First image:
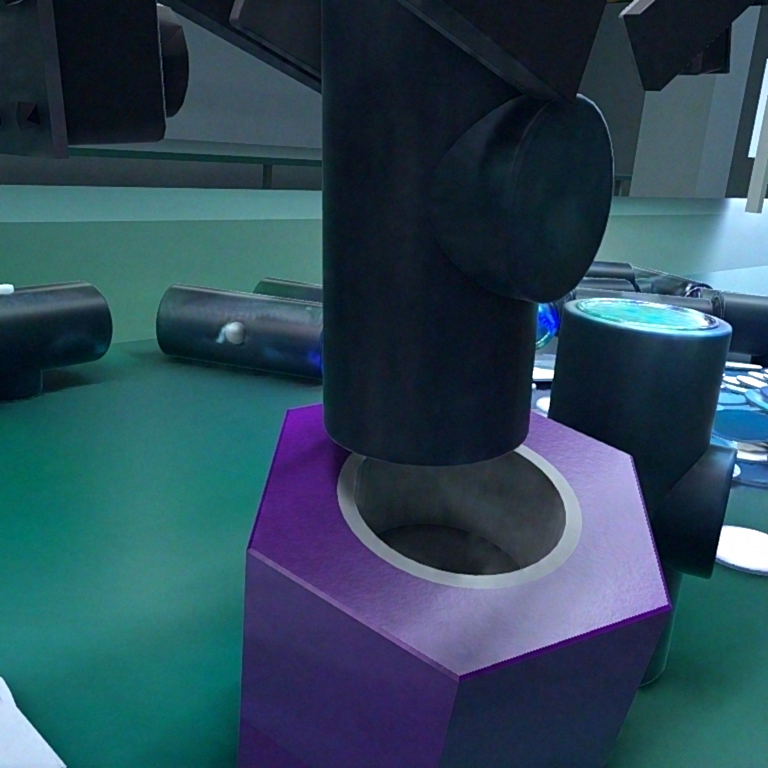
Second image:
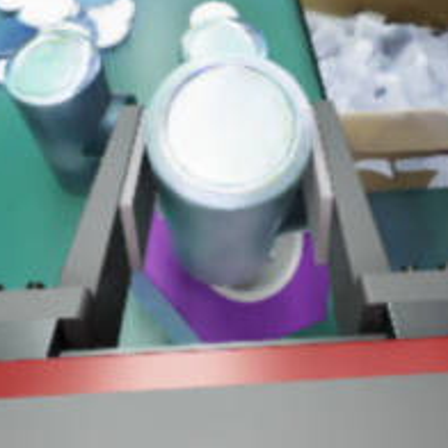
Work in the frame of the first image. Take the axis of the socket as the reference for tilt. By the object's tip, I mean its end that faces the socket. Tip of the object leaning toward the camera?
Yes
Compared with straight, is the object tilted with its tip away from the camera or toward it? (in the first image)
It's tilted with its tip toward the camera.
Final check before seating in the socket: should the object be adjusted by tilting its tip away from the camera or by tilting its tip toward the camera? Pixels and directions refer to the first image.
It should be adjusted by tilting its tip 13° away from the camera.
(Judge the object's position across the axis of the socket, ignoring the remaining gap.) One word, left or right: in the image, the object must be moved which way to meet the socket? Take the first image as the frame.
right
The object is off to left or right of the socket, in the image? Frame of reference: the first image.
Left
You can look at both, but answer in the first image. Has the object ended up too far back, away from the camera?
Yes
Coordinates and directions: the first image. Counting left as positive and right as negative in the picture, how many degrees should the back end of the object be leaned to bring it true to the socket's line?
-7°
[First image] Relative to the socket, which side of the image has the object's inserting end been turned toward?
Right
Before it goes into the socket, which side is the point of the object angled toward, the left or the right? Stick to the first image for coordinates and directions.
It's angled toward the right.
